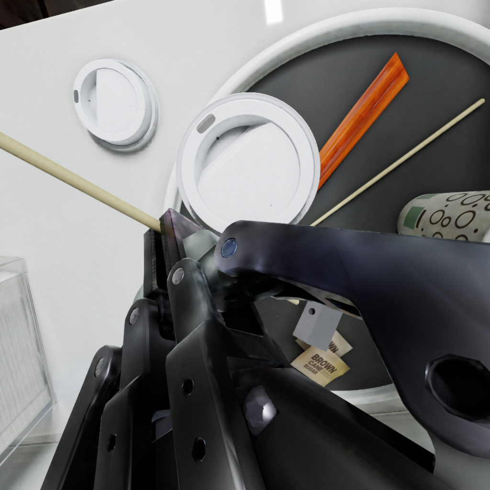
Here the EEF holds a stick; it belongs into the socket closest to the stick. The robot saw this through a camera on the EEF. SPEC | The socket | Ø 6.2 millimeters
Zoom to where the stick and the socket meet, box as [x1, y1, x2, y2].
[260, 270, 360, 370]
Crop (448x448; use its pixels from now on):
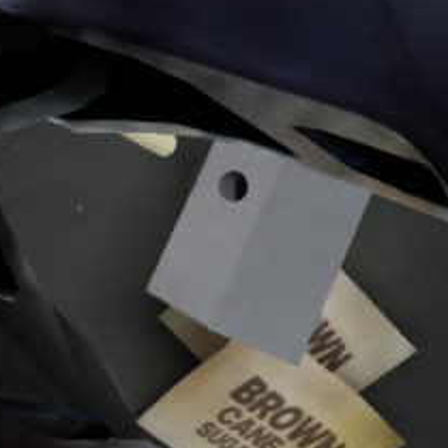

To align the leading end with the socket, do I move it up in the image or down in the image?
down
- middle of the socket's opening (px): (233, 186)
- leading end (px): (166, 144)
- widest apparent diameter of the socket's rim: 31 px
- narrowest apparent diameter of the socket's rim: 30 px
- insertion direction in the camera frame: [0.60, 0.46, 0.65]
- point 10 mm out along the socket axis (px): (212, 172)
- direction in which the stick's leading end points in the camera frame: [0.59, 0.41, 0.69]
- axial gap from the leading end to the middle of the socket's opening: 21.1 mm
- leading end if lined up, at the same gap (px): (187, 156)
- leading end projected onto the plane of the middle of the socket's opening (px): (212, 174)
